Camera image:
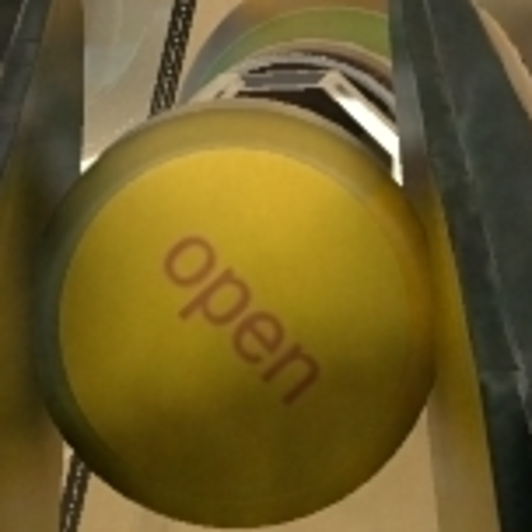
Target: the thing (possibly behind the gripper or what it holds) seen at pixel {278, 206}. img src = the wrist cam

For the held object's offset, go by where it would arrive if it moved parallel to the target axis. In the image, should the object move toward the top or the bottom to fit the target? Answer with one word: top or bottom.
top
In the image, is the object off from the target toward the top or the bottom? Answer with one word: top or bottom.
bottom
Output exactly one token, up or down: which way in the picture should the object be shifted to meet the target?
up
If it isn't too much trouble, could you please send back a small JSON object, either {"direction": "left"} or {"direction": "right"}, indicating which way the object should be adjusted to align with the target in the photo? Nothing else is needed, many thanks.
{"direction": "right"}
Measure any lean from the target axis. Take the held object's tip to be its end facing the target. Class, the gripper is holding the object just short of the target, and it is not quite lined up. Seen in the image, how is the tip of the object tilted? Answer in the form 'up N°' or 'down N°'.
up 3°
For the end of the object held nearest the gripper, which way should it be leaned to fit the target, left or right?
left
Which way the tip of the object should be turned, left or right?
It should be turned to the right.
